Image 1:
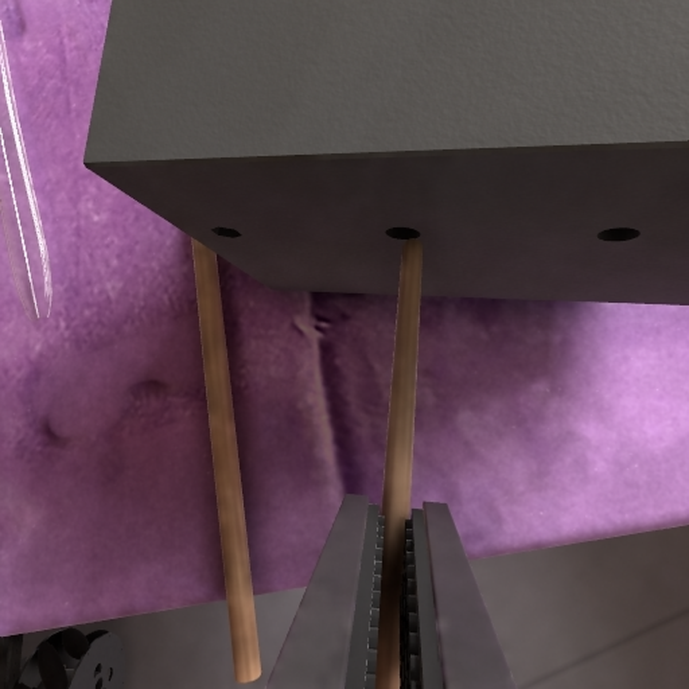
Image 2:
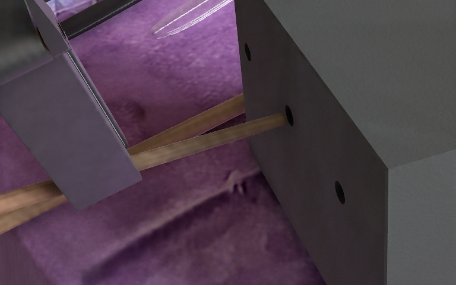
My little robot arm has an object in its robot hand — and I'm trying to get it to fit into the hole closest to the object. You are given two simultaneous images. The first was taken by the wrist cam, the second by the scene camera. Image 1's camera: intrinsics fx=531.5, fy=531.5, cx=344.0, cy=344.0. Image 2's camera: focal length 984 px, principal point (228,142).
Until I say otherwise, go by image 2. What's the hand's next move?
Shift the object 2.9 mm away from the camera. Then push it straight in.
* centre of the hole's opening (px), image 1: (402,233)
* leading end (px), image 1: (413,239)
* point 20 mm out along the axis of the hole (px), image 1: (394,329)
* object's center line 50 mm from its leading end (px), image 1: (396,494)
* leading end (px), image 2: (286,117)
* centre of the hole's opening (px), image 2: (289,115)
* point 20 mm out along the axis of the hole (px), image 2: (230,132)
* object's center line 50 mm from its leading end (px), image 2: (135,163)
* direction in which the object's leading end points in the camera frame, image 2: [0.94, -0.28, 0.20]
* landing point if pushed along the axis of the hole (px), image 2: (291,116)
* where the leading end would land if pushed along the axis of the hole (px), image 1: (413,230)
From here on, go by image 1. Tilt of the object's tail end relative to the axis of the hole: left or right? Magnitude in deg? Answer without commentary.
right, 1 deg
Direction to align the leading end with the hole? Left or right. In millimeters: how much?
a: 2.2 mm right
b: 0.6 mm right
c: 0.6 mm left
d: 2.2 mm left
d
